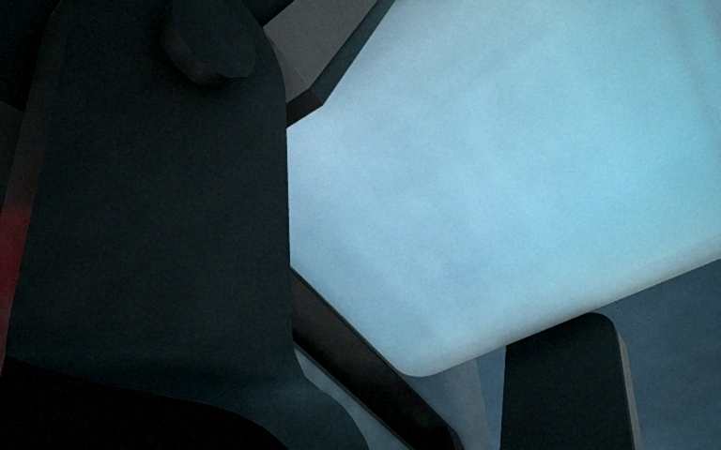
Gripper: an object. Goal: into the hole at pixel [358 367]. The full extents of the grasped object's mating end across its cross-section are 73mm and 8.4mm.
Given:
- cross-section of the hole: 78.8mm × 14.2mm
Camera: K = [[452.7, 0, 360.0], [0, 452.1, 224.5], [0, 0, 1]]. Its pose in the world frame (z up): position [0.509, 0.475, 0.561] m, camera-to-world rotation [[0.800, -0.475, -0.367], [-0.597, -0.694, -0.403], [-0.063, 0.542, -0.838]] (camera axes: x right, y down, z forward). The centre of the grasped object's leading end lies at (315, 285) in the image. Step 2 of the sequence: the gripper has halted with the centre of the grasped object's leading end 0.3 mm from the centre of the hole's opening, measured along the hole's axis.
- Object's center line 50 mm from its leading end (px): (542, 158)
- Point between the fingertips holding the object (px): (474, 193)
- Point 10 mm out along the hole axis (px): (398, 349)
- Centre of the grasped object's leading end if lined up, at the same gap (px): (359, 366)
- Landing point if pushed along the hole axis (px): (314, 286)
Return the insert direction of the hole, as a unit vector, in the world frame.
[-1.00, 0.00, 0.00]
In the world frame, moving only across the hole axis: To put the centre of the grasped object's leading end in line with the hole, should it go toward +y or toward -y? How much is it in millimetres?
-y, 16.4 mm
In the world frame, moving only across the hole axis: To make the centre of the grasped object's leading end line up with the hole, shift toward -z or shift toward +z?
+z
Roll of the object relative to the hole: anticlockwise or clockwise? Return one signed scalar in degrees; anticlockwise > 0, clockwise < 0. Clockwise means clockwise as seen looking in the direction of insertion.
1
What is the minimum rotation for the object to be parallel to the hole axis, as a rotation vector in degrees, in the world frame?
[0, 0, 0]
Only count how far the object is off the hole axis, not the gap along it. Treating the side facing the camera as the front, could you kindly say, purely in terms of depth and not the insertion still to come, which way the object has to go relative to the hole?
Toward the back
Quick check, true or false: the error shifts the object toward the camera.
True
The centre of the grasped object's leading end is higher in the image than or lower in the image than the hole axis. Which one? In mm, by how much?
Higher, 18.8 mm
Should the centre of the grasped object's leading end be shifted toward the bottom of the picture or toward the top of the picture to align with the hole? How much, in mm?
Down, 18.8 mm
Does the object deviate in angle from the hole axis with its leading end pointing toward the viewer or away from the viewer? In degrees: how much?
0°
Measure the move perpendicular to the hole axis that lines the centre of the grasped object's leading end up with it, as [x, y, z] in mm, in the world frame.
[0.0, -16.4, 9.5]
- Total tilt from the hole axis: 0°
